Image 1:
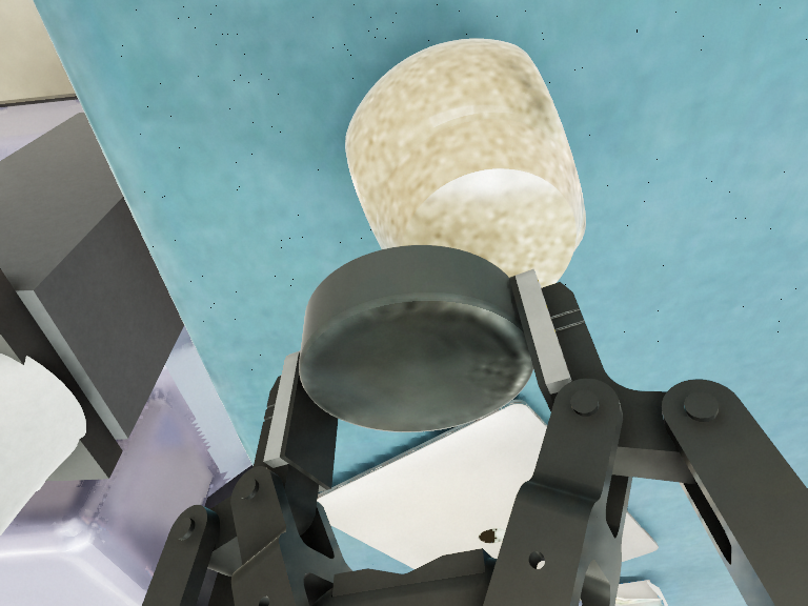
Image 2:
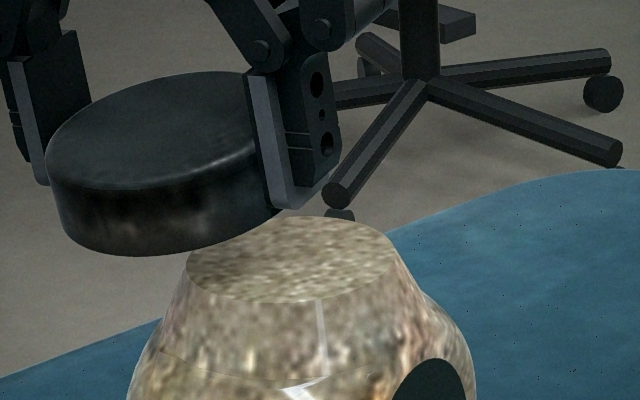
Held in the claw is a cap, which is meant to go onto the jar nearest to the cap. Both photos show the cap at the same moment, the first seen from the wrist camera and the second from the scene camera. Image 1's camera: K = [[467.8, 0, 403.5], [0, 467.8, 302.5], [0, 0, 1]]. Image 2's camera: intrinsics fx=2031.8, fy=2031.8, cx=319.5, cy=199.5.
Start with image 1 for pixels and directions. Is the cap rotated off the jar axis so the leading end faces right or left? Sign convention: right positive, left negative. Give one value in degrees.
+1
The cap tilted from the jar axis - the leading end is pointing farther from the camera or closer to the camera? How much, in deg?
9° closer
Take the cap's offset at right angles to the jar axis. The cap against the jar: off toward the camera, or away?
away
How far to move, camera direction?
10.6 mm toward the camera.
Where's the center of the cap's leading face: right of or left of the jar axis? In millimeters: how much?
26.6 mm left
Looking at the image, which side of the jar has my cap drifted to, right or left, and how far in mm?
Left, 26.6 mm
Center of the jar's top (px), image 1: [488, 252]
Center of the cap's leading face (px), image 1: [413, 326]
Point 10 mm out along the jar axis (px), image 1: [494, 270]
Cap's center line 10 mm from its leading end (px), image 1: [416, 352]
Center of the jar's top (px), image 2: [290, 257]
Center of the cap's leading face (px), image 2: [184, 191]
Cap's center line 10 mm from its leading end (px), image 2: [175, 157]
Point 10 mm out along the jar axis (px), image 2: [287, 222]
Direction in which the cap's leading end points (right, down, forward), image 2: [0.18, 0.86, 0.47]
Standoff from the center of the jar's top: 15.9 mm
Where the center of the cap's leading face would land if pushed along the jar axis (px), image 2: [189, 247]
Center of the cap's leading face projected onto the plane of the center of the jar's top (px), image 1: [411, 294]
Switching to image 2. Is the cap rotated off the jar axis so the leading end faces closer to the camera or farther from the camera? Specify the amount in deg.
5° farther
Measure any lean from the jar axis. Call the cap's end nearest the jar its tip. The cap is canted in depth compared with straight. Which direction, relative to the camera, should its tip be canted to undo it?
Toward the camera
